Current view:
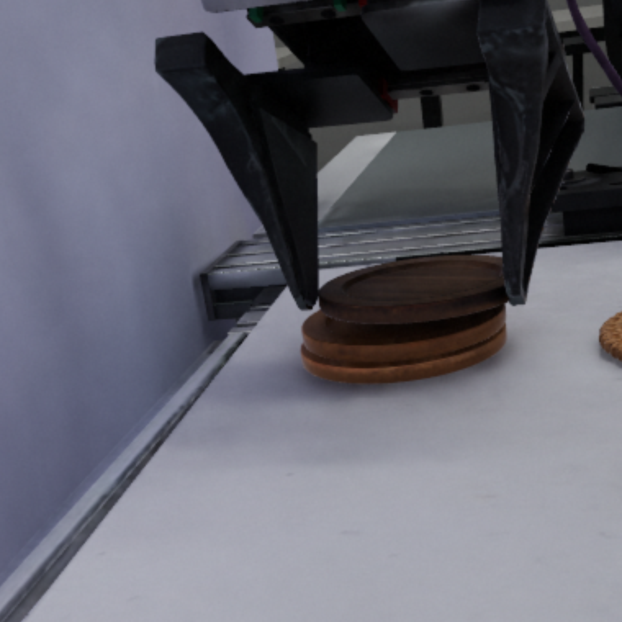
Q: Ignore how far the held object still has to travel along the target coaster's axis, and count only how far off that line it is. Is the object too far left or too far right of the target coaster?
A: right
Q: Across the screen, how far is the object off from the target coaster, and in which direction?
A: 10.2 mm to the right
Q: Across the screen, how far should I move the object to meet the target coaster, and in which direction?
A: 10.2 mm to the left
